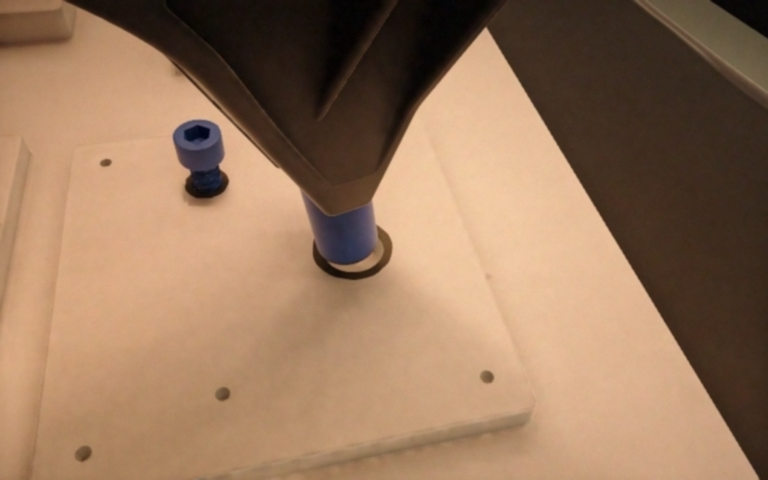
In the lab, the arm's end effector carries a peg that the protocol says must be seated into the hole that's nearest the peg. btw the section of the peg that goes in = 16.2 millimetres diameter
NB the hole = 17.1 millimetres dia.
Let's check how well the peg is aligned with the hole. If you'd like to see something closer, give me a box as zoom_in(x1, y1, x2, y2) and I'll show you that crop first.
zoom_in(280, 200, 400, 320)
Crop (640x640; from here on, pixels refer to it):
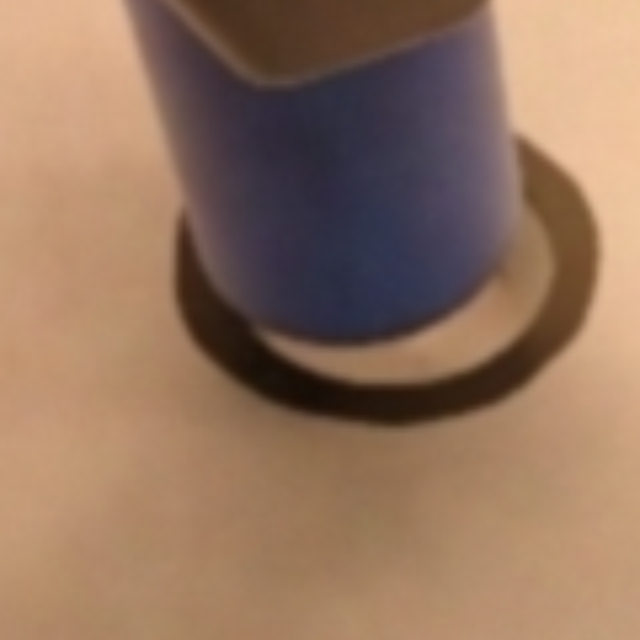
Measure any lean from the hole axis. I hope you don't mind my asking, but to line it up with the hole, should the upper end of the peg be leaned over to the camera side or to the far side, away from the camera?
Far side
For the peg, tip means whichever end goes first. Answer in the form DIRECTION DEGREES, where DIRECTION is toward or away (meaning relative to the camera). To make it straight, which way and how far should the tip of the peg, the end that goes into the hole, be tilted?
toward 6
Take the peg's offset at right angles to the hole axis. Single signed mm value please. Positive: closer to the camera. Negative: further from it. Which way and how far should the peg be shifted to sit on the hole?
-3
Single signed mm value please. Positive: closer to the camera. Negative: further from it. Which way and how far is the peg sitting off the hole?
3
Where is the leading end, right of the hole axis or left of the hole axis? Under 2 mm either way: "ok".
ok
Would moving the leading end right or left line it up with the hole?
Right
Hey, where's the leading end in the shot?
[359, 213]
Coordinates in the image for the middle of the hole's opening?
[387, 251]
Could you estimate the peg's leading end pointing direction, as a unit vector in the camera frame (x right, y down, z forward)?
[0.08, 0.56, 0.83]
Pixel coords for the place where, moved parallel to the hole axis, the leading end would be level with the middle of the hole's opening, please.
[357, 300]
